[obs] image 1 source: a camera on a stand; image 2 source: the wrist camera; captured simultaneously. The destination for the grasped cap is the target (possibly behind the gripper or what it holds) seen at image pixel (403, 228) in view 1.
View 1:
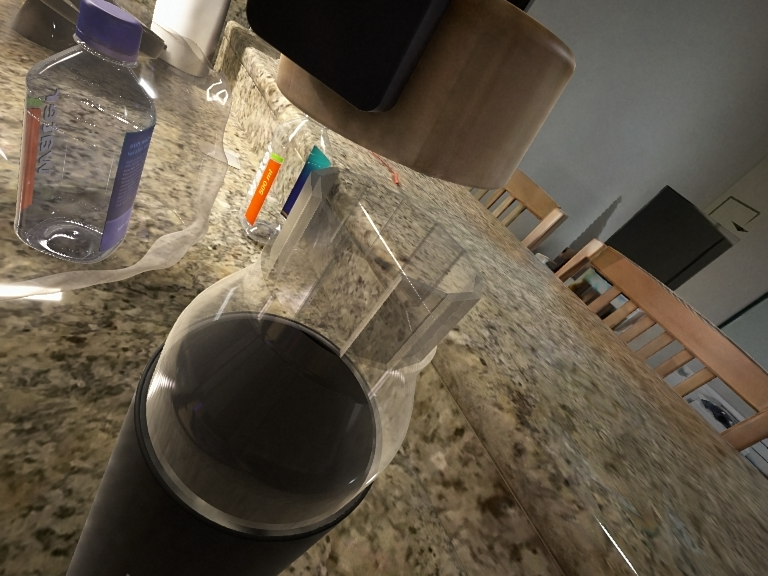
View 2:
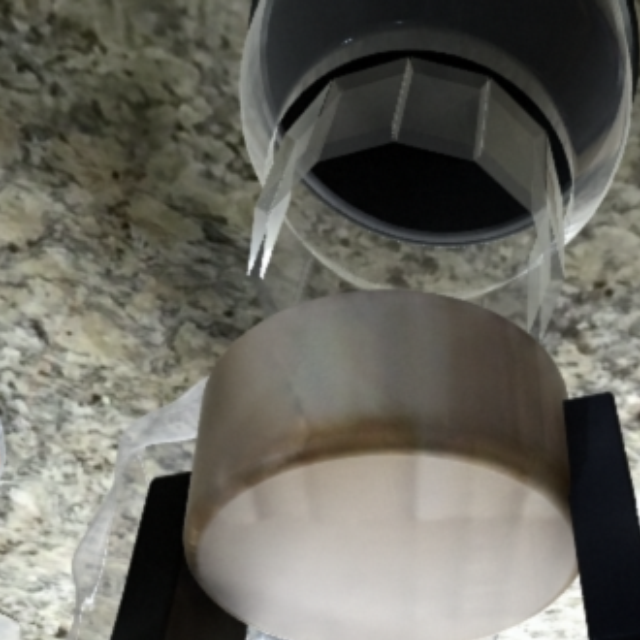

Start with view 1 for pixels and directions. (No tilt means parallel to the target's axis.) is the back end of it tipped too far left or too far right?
left

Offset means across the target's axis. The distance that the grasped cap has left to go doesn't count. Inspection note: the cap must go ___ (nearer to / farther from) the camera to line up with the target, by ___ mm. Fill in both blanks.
Nearer to, 7.0 mm

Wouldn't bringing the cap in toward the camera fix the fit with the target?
Yes

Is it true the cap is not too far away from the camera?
No

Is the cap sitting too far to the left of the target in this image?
Yes

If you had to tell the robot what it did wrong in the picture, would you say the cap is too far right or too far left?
I'd say it's too far left.

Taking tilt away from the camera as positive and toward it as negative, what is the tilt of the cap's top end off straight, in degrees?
-3°

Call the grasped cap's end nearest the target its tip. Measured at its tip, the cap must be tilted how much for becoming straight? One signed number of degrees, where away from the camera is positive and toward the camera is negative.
-3°
